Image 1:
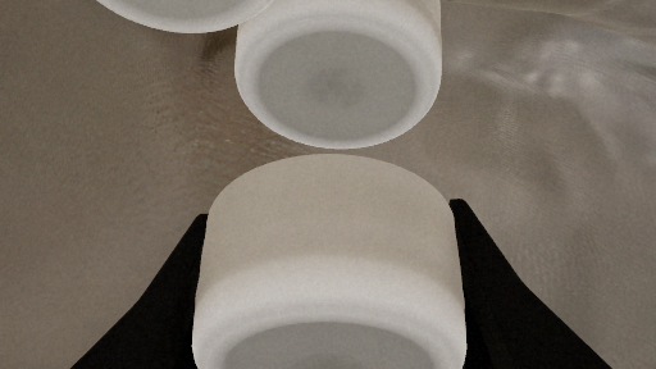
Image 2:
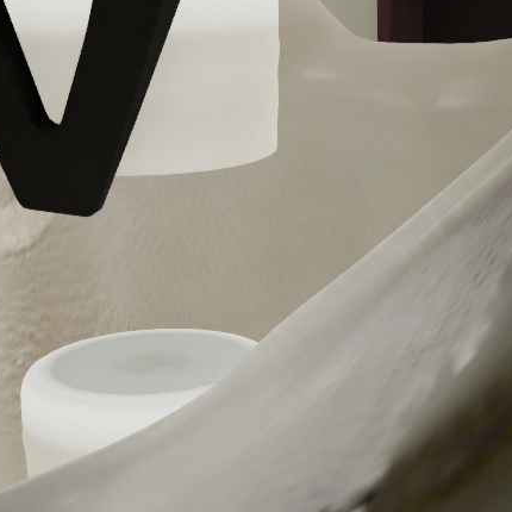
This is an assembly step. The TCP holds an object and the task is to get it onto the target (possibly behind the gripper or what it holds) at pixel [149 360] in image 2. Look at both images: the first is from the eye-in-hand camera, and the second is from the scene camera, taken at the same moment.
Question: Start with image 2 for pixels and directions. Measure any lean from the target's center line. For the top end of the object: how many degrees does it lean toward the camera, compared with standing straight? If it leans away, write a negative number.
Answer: +3.3°

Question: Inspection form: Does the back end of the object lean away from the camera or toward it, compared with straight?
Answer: The back end leans 3.3° toward the camera.

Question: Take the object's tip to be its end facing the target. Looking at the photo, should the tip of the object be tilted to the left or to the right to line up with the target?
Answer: To the right.
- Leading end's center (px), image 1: [330, 236]
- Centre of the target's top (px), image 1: [338, 91]
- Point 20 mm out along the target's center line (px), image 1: [335, 154]
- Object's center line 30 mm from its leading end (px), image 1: [328, 364]
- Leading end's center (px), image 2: [133, 146]
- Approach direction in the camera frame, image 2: [0.08, 0.96, 0.28]
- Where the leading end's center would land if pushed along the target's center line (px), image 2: [149, 359]
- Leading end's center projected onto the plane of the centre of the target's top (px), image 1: [337, 92]
